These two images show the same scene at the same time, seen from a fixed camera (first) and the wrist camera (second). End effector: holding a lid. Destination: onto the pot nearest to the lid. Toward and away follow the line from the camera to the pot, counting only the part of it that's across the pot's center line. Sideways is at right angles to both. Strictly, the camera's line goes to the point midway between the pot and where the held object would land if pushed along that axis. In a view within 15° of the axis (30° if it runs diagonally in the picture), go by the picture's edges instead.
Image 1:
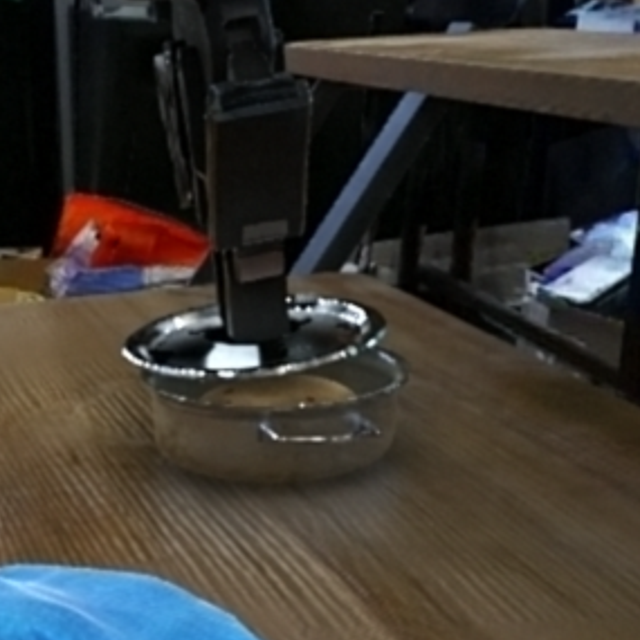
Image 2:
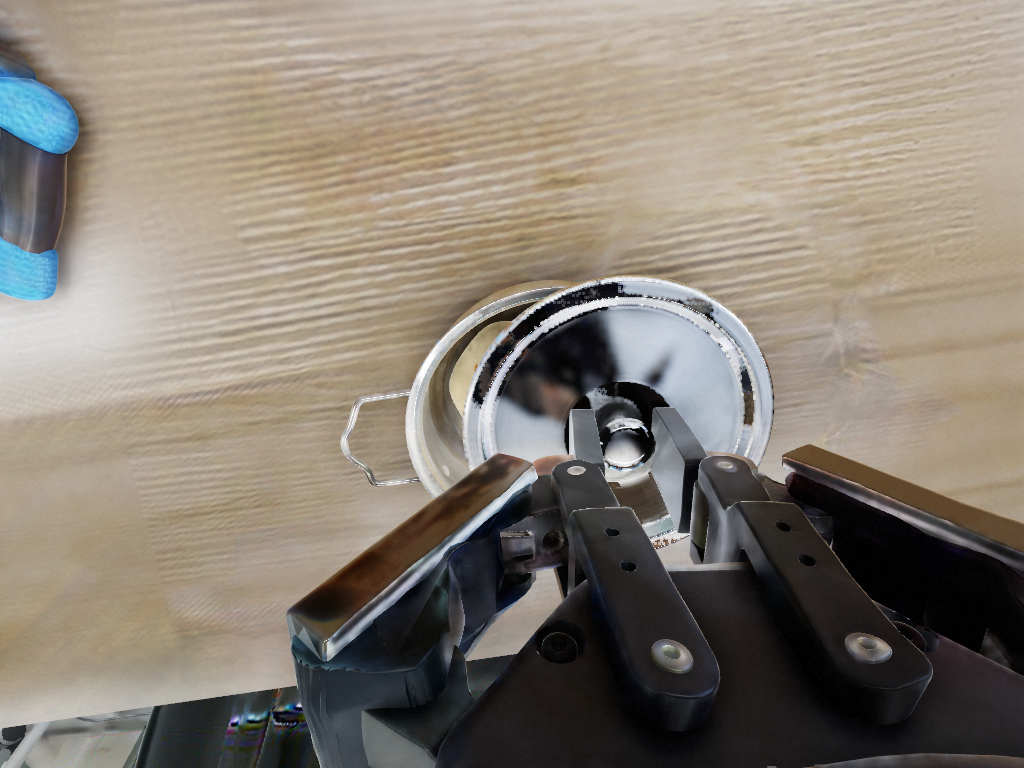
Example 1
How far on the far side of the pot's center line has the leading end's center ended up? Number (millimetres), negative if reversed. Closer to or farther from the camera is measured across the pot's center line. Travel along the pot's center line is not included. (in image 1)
17.7
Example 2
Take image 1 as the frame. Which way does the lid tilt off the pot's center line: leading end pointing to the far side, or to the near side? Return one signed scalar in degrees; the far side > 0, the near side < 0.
3
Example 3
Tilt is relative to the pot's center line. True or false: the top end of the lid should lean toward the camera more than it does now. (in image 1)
False
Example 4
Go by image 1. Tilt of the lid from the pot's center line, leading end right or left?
Right
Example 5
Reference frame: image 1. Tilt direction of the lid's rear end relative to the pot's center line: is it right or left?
Left
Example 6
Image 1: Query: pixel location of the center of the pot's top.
(273, 368)
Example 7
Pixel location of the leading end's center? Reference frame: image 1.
(252, 341)
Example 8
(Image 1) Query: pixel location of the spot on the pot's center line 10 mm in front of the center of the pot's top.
(273, 342)
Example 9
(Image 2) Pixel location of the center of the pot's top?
(555, 430)
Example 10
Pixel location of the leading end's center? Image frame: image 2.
(616, 427)
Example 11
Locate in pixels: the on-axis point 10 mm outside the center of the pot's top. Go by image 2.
(559, 447)
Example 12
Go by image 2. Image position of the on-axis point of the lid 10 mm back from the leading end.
(623, 442)
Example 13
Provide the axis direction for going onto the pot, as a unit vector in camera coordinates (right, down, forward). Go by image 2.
[-0.07, -0.45, 0.89]
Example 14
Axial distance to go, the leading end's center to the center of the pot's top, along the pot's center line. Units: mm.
6.1 mm
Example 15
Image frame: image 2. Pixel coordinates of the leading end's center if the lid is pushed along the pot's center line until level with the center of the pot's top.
(612, 417)
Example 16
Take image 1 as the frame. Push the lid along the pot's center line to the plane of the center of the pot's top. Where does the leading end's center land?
(252, 357)
